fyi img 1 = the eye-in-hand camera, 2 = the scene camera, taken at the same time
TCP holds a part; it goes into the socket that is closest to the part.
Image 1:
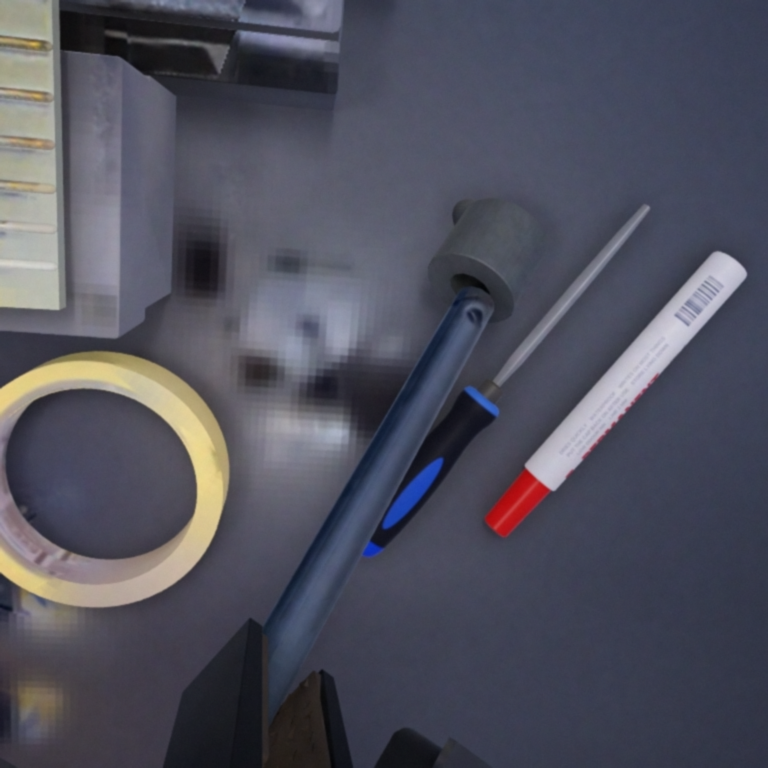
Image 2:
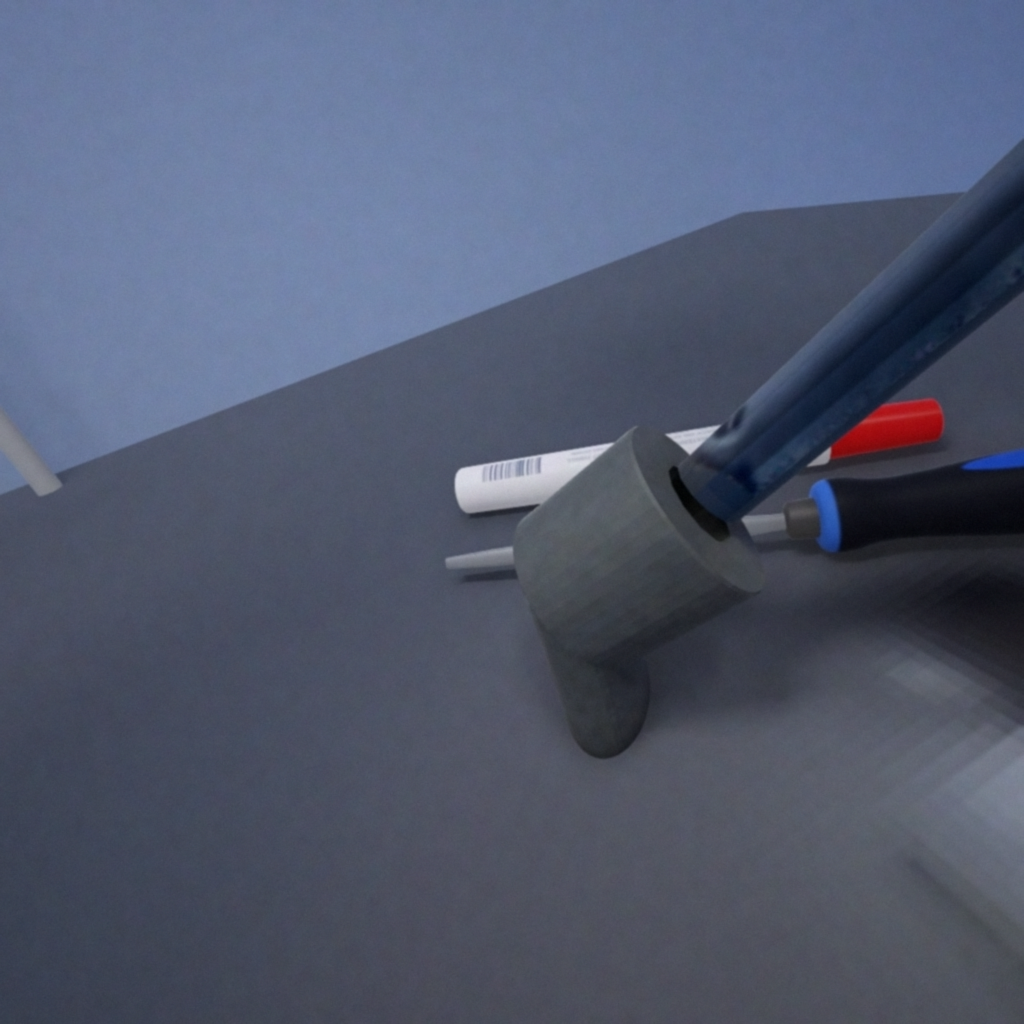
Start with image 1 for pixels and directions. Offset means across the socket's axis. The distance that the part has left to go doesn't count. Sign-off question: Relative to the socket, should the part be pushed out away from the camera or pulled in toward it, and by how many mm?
In toward the camera, 2.7 mm
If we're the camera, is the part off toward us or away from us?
away from us
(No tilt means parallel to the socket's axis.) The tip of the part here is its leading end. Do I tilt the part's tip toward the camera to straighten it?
Yes.
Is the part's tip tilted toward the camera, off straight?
No.
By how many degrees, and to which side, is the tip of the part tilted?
1.8° to the left
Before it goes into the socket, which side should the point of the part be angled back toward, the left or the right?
It should be angled back toward the right.
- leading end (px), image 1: (475, 301)
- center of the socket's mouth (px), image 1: (470, 289)
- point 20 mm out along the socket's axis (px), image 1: (444, 330)
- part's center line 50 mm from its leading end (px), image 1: (417, 404)
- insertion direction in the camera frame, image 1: [0.49, -0.76, 0.43]
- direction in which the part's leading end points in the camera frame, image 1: [0.44, -0.72, 0.54]
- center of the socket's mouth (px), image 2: (699, 503)
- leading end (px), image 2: (708, 491)
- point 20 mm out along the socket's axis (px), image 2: (809, 428)
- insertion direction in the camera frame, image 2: [-0.65, 0.55, 0.52]
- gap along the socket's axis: 1.1 mm
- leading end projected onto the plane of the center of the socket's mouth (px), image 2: (703, 495)
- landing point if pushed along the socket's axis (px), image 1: (477, 299)
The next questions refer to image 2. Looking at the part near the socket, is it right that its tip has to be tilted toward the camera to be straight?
Yes
